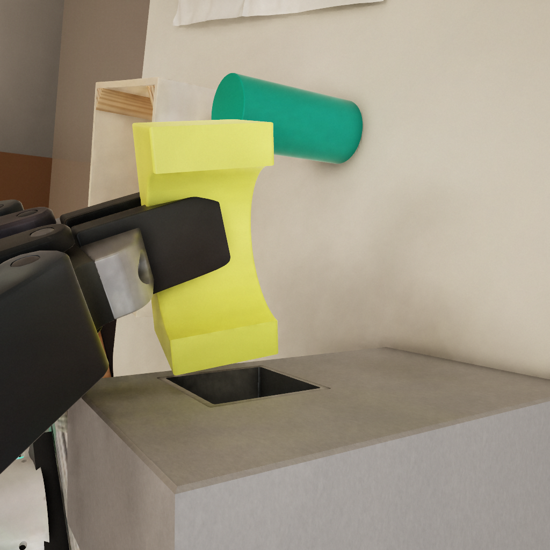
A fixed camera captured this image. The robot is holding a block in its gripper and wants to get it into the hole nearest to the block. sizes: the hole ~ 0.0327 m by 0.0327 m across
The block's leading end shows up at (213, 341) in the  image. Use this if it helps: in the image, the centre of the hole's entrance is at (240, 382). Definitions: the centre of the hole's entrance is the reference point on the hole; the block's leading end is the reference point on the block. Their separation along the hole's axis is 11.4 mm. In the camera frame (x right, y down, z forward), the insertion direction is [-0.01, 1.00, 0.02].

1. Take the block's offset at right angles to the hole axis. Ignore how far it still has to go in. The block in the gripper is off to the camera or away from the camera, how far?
Away from the camera, 2 mm.

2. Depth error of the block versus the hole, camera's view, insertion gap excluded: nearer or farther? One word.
farther

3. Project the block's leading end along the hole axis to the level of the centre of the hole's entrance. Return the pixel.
(213, 381)

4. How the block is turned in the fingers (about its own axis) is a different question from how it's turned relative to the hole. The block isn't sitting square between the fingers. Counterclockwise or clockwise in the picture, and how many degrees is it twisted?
Clockwise, 11°

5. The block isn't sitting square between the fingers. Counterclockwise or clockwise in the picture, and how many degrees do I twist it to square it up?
Counterclockwise, 11°

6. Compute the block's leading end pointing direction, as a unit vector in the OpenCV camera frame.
[0.02, 0.95, 0.32]

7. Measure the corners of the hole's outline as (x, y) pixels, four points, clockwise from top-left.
(165, 378), (260, 366), (321, 387), (213, 404)

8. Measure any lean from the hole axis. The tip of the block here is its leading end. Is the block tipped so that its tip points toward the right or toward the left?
Its tip points toward the right.

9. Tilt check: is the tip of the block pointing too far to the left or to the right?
right

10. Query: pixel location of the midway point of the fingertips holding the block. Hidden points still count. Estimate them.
(207, 218)

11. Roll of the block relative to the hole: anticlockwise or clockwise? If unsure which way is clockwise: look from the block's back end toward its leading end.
clockwise

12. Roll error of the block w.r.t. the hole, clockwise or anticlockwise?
clockwise

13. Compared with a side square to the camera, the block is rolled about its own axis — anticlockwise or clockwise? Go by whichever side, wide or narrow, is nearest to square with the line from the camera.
anticlockwise

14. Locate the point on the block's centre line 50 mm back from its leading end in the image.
(201, 165)

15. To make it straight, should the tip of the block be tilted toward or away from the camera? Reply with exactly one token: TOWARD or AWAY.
TOWARD

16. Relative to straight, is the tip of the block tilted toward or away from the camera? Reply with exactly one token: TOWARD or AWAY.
AWAY

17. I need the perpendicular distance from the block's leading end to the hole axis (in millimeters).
8 mm
